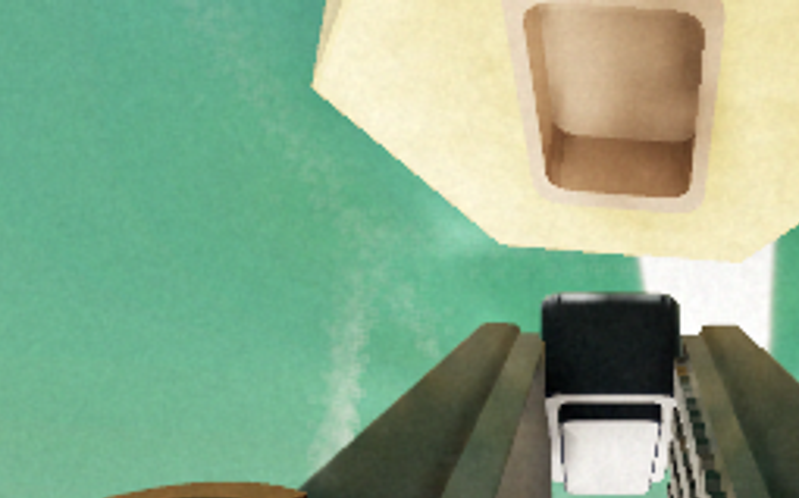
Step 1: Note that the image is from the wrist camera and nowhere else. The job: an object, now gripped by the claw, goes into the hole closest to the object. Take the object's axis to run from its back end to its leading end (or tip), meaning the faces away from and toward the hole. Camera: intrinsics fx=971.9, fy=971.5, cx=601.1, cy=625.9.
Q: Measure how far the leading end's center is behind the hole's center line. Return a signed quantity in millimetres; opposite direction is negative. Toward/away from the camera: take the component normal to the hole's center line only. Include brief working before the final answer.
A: Leading end at (608, 351), hole at (615, 113)
Gap along the axis ≈ 25.7 mm
Pushed straight in, it lands at (631, 147)
Its miss has a component of 31.1 px away from the viewer
Scale that way ≈ 5.65 px/mm
Offset = 31.1 / 5.65 = 5.5 mm
Answer: 5.5
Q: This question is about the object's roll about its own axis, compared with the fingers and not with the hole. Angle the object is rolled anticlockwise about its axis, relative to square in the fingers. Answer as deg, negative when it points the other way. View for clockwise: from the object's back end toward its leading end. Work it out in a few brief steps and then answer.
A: Across its leading end, its midline runs from (544, 351) to (671, 351)
Square in the fingers, that would run from (544, 352) to (671, 351)
So it's rolled about 1° clockwise
Answer: -1
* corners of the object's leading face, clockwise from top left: (538, 290), (682, 290), (662, 400), (549, 399)
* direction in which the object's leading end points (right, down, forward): [0.00, -0.98, 0.18]
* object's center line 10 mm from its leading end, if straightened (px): (598, 435)
